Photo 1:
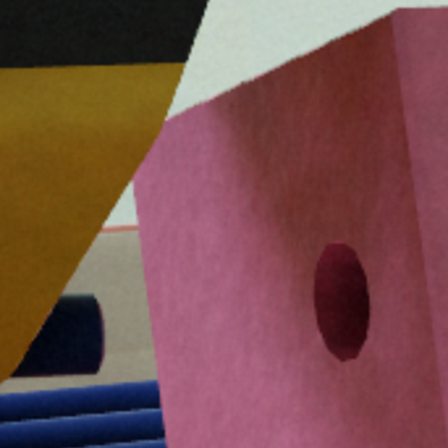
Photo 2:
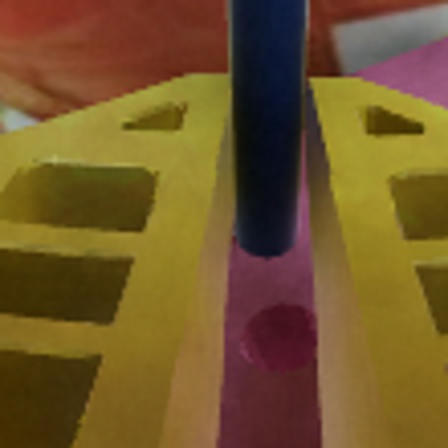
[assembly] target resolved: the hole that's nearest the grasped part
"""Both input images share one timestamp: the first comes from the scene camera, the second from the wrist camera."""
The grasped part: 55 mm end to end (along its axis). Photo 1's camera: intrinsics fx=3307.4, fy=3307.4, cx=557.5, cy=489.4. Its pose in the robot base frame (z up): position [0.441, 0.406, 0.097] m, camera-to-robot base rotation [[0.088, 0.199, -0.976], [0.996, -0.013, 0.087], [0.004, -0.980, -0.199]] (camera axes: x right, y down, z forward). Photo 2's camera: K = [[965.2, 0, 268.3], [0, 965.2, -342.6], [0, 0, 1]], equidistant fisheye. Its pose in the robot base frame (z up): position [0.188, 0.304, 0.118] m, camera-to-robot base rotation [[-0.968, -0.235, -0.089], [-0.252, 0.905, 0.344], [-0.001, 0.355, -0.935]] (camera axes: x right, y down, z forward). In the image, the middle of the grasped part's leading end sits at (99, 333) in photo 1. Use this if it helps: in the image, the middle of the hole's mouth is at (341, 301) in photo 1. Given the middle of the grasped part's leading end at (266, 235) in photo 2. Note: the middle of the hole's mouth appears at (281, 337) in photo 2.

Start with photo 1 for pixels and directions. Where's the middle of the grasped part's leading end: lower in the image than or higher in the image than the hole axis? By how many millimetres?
Lower, 1.1 mm
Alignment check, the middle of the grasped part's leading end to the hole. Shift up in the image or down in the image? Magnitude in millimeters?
Up, 1.1 mm
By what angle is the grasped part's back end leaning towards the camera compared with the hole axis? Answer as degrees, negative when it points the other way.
-12
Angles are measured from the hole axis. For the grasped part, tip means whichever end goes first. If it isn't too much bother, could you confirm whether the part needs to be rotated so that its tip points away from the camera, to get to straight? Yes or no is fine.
Yes
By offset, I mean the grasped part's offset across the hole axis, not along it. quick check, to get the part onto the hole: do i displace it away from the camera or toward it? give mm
toward the camera, 2.8 mm
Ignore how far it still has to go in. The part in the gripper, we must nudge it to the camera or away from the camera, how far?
To the camera, 2.8 mm.
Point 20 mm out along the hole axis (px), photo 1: (127, 318)
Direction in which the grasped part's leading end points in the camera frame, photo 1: [0.94, -0.06, 0.33]
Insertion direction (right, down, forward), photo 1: [0.85, -0.10, 0.51]
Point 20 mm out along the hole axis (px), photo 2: (246, 255)
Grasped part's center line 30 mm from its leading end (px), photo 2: (267, 49)
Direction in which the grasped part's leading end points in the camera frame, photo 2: [0.00, 0.93, 0.36]
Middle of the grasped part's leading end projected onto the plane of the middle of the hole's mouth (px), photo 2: (302, 325)
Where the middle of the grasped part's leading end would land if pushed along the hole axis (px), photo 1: (327, 314)
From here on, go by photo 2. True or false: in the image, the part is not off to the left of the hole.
True
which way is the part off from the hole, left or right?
right
